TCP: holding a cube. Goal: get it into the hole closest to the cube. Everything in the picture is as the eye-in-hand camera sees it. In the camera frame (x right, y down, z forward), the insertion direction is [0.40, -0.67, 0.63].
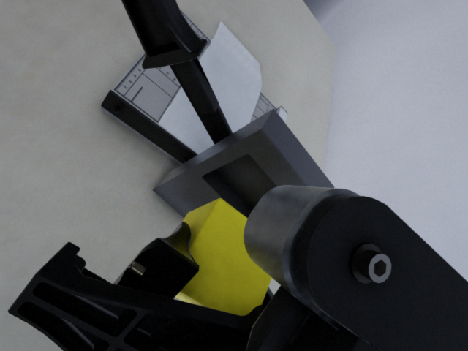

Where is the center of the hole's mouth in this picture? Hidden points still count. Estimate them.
(245, 191)

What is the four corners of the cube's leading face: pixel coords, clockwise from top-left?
(188, 211), (220, 196), (284, 245), (241, 249)

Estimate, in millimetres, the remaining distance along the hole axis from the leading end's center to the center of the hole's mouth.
33.9 mm

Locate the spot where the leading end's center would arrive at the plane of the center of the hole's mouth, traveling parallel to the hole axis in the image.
(248, 196)

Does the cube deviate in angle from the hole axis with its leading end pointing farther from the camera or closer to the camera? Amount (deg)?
Closer, 8°

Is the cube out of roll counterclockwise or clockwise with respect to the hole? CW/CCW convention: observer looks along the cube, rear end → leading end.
Counterclockwise

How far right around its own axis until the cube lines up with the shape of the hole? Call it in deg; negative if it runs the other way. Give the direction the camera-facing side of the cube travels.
8

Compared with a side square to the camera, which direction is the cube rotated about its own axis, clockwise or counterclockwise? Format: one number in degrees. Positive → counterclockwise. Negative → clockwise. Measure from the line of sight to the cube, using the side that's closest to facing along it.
-23

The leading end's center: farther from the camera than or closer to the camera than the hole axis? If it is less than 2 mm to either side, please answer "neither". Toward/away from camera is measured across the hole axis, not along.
Farther

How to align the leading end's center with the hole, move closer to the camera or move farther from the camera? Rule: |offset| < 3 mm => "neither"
Closer
